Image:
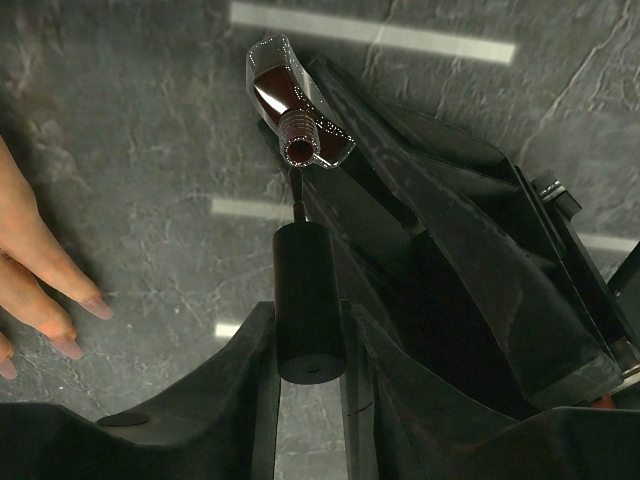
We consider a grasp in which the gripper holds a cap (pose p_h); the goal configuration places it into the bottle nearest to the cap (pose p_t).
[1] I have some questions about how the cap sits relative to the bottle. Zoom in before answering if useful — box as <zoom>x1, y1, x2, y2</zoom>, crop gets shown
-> <zoom>190, 110, 330, 250</zoom>
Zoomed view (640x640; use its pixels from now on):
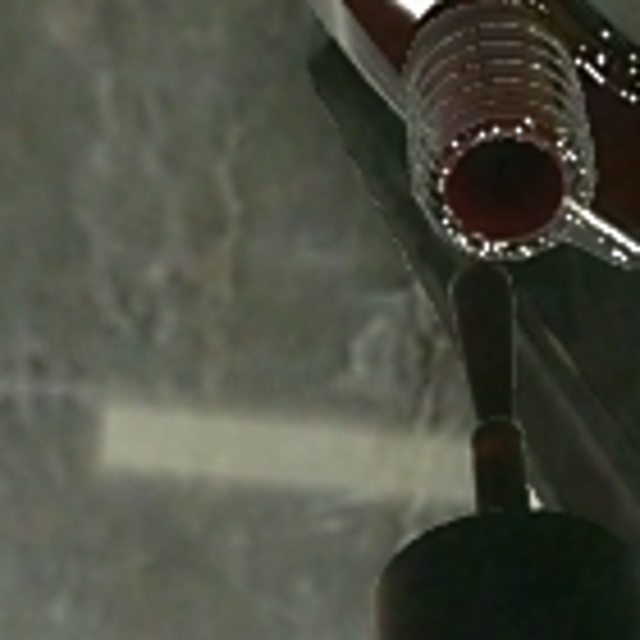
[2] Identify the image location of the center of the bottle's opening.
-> x=505, y=190
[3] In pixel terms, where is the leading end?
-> x=480, y=277
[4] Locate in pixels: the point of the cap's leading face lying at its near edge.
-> x=479, y=254
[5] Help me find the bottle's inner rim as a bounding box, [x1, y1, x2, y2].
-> [447, 140, 561, 238]
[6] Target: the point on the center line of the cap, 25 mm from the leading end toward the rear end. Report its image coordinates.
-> x=507, y=595
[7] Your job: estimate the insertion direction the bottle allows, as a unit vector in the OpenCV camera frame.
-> [-0.06, -0.66, 0.75]
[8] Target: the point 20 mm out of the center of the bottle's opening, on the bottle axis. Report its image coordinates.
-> x=518, y=376
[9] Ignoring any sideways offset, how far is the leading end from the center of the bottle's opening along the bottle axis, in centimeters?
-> 0.93 cm
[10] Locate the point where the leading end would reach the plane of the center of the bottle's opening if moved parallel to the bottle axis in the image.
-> x=476, y=194
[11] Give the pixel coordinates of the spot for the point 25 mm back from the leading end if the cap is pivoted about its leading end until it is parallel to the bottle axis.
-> x=495, y=539
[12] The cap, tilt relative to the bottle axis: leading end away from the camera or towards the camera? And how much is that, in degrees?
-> Towards, 10°
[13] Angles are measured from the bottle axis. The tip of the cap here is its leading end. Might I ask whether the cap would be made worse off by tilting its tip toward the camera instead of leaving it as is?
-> Yes
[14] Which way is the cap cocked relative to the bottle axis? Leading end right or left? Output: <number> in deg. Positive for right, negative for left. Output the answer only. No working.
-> -1
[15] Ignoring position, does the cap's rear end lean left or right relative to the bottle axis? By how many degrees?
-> Right, 1°
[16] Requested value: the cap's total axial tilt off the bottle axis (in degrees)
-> 10°
